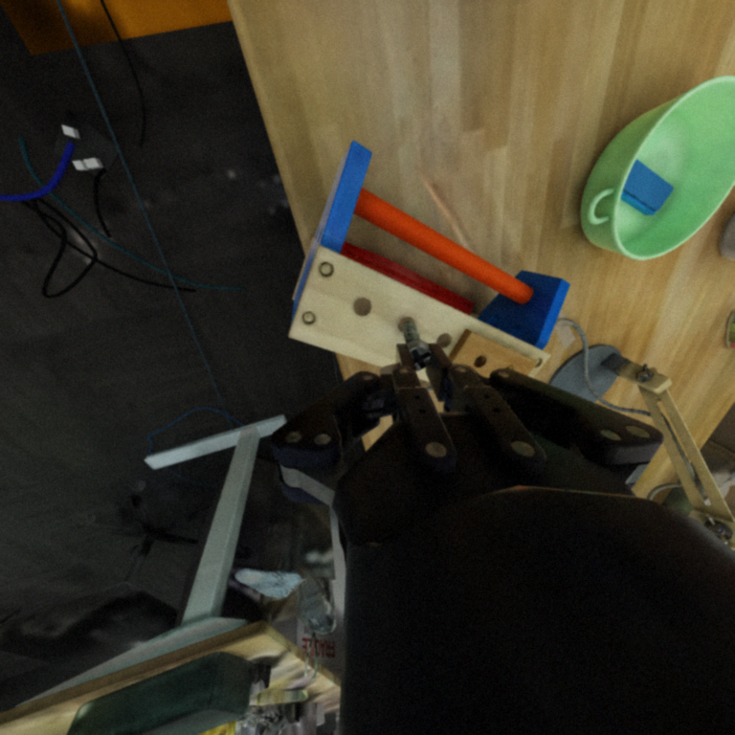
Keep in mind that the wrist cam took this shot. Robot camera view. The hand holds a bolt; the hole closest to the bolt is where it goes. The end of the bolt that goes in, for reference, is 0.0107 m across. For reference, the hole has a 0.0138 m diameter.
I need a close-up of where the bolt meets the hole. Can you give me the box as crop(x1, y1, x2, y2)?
crop(370, 270, 470, 370)
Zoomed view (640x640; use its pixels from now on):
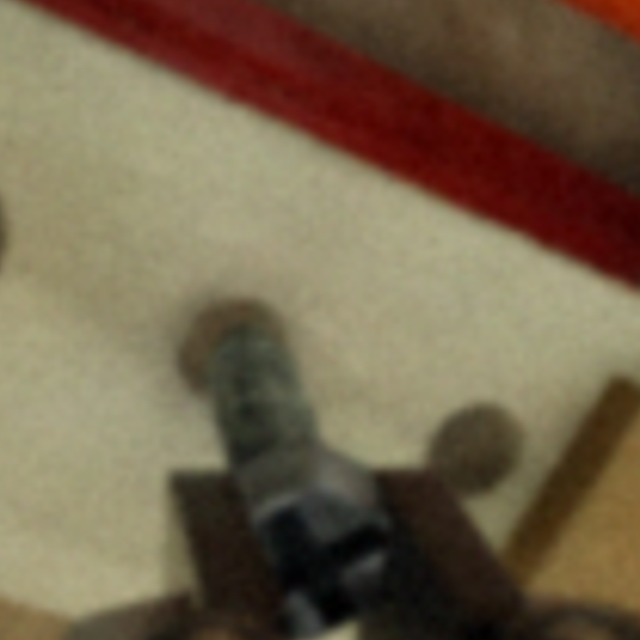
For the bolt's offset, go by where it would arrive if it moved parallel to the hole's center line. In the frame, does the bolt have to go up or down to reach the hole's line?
It has to go down in the frame.
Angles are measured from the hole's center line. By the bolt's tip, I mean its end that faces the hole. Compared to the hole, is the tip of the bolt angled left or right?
Right.
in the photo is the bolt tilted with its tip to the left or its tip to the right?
right
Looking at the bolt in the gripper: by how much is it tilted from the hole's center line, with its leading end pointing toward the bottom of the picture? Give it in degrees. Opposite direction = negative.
-5
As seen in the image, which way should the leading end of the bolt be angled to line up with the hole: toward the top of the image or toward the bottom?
bottom
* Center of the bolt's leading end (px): [242, 348]
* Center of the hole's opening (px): [234, 352]
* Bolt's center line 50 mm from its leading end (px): [308, 561]
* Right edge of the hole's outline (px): [286, 348]
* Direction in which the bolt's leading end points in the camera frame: [0.00, -0.57, 0.82]
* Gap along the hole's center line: 4.7 mm
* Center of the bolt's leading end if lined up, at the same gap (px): [246, 364]
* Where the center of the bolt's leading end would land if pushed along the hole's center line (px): [229, 335]
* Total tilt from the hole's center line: 13 deg
